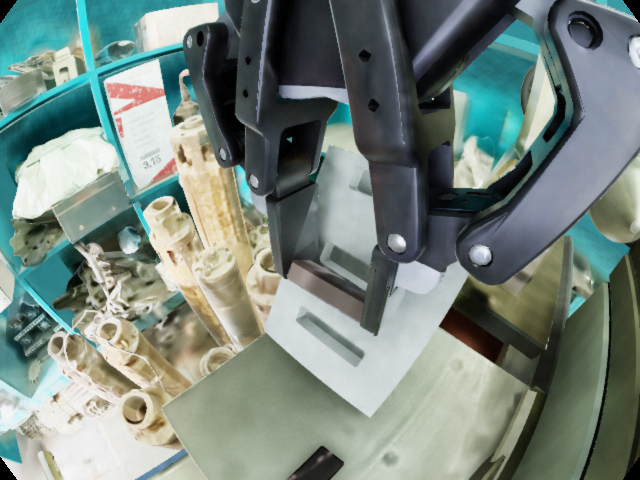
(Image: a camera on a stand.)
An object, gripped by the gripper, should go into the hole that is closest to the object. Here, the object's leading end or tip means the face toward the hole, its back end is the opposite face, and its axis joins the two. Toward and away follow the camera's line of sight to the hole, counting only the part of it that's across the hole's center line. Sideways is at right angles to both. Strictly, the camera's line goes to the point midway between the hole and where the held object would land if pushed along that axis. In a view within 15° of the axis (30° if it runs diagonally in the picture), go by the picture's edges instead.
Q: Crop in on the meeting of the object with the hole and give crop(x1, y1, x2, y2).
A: crop(260, 170, 450, 360)
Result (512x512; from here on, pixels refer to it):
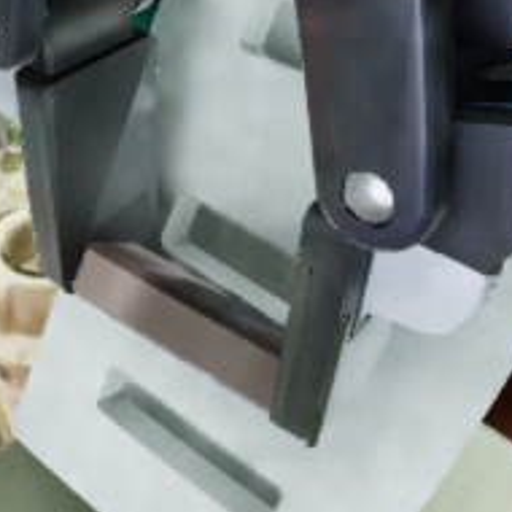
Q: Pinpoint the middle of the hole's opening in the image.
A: (264, 276)
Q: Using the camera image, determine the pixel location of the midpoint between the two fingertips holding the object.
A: (206, 323)
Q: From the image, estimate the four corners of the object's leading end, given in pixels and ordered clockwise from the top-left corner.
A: (133, 240), (334, 350), (308, 402), (113, 288)
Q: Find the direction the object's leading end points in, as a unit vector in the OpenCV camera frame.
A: [0.49, 0.10, 0.86]
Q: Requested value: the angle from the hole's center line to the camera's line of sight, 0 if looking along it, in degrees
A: 28°
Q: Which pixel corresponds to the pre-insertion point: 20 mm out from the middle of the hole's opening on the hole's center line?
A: (197, 299)
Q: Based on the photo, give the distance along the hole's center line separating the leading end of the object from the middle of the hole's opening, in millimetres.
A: 5.9 mm
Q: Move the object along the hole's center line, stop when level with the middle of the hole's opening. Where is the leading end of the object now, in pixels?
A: (234, 310)
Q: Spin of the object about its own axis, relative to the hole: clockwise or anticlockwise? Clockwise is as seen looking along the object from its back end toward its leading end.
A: anticlockwise
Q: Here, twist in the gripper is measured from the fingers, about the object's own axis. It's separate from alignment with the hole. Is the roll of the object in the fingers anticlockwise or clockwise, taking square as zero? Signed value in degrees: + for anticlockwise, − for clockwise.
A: 1
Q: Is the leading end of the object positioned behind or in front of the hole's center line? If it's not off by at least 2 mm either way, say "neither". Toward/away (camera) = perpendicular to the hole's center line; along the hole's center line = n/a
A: behind
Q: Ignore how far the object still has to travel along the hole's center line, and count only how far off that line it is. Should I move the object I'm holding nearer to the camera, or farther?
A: I should move it nearer.
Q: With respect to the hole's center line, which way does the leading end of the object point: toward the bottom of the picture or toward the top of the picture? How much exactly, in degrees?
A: down, 6°
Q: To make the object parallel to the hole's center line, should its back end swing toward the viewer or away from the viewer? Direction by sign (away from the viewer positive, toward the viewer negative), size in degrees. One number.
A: 8
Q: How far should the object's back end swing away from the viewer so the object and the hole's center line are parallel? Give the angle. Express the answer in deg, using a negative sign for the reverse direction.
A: 8
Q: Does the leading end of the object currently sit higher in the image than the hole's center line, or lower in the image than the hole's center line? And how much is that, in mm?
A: lower, 3.4 mm
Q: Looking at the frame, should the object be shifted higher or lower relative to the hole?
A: Higher
